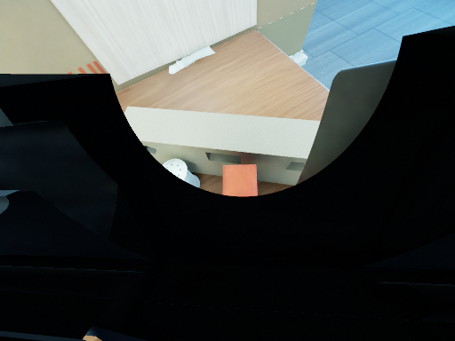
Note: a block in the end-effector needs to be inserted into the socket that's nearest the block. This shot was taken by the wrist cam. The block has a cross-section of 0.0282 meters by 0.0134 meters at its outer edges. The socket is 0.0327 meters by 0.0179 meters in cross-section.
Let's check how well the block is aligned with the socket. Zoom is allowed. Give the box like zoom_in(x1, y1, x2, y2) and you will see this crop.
zoom_in(170, 120, 300, 250)
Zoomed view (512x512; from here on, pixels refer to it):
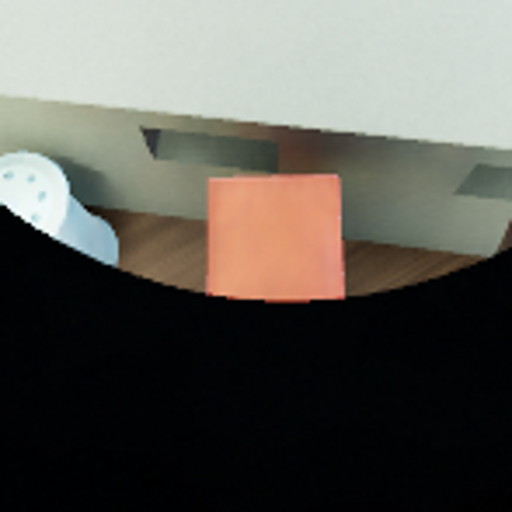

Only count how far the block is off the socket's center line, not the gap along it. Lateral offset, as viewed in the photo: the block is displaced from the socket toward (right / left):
Right

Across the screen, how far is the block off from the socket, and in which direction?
15.4 mm to the right

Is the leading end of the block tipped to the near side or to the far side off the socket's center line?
Near side

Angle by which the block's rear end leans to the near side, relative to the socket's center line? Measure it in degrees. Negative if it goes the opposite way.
-10

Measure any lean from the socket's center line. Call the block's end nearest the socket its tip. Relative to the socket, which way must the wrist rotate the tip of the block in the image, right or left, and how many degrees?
Right, 10 degrees

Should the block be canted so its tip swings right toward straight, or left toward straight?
Right

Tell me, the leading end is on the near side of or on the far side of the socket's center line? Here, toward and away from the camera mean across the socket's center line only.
Near side

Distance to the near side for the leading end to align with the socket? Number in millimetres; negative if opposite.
-8.0

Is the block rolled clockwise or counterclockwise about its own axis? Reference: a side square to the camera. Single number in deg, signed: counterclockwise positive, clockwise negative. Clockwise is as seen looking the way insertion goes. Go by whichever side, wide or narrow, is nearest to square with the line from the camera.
0

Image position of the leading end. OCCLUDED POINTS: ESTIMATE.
(272, 181)

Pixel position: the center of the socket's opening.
(211, 151)

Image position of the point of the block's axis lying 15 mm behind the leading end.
(274, 248)

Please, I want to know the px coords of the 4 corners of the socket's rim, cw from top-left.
(138, 126), (278, 141), (277, 173), (153, 158)

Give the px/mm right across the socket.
4.1

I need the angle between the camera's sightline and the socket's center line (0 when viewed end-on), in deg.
65

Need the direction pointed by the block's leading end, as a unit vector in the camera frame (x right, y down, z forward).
[-0.01, -0.99, 0.17]

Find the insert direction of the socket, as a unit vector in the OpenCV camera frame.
[0.16, -0.93, 0.35]

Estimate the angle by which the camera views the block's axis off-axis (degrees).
79

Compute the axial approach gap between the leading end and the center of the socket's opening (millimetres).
8.7

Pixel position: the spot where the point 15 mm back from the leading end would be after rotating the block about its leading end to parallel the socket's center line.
(263, 245)

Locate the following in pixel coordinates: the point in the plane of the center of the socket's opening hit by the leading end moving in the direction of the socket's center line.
(277, 147)
